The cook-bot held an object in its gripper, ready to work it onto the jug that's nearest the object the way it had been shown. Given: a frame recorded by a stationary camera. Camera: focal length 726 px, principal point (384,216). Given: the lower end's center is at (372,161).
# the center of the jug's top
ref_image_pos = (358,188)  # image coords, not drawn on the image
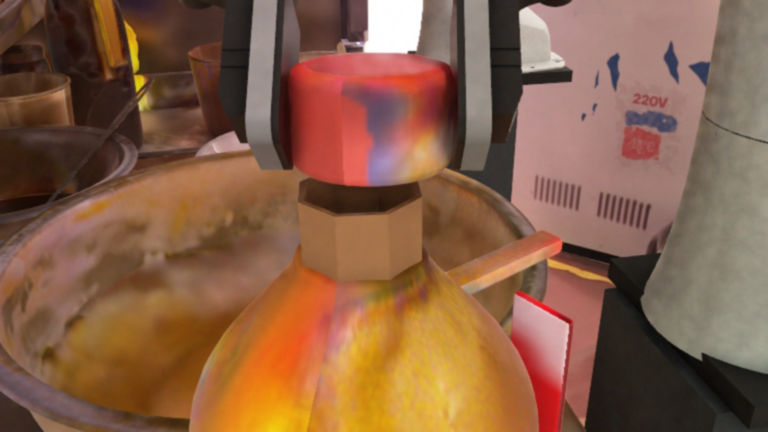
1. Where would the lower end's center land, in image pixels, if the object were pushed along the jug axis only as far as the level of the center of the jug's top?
(372,192)

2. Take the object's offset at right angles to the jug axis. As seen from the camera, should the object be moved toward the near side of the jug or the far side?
far

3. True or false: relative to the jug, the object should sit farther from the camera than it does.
True

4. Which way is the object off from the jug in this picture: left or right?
right

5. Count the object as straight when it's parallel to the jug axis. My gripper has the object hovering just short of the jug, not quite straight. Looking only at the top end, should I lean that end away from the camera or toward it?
Toward the camera.

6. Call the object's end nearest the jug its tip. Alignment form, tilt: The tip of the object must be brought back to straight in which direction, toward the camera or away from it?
The tip must be brought back 4° away from the camera.

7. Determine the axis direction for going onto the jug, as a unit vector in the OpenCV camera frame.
[0.01, 0.90, 0.44]

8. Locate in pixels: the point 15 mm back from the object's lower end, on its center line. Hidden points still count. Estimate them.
(371,95)

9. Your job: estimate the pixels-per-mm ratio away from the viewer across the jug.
1.8

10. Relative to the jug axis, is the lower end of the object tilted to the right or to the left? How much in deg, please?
0°
